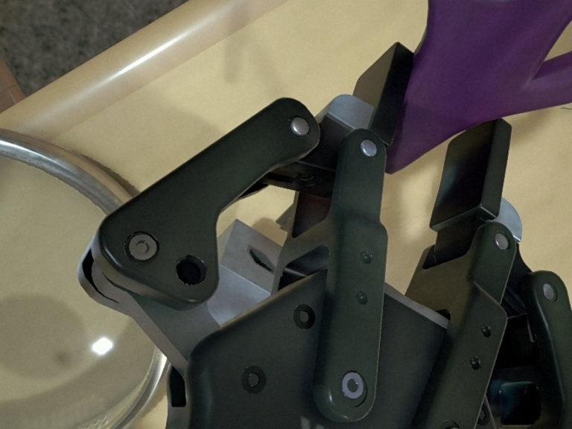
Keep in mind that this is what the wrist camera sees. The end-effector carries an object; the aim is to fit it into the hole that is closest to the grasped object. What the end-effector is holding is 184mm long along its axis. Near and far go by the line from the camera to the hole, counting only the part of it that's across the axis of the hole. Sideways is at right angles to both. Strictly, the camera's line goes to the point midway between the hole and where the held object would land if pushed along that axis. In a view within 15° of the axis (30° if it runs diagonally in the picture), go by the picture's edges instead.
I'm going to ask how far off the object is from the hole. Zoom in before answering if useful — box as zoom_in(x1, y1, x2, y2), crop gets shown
zoom_in(210, 190, 310, 290)
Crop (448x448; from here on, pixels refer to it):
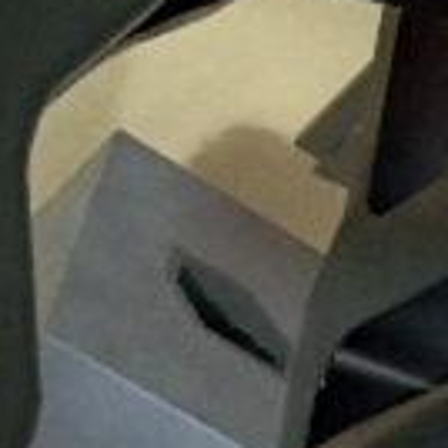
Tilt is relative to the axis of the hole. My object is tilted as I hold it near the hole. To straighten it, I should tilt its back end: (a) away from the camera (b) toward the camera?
a
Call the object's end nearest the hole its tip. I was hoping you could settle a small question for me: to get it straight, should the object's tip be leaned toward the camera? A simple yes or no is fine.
Yes
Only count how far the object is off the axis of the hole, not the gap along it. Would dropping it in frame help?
Yes
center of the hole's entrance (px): (233, 314)
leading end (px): (328, 169)
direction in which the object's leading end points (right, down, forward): [-0.47, 0.43, 0.77]
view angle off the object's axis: 38.7°
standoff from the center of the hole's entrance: 0.0217 m
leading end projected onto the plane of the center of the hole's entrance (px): (214, 271)
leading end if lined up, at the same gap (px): (349, 214)
